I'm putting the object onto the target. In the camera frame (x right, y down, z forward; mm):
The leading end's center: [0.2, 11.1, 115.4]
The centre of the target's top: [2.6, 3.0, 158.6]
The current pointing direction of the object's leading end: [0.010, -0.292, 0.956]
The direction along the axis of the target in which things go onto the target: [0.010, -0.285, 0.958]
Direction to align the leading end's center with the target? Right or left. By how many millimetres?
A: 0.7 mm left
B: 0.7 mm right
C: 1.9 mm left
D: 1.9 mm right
D
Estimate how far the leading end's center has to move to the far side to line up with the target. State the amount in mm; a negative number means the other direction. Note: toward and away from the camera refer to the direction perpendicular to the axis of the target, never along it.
4.6
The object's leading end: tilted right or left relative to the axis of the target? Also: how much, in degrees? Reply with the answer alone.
0°
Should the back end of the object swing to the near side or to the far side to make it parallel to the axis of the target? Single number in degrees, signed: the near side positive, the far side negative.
0
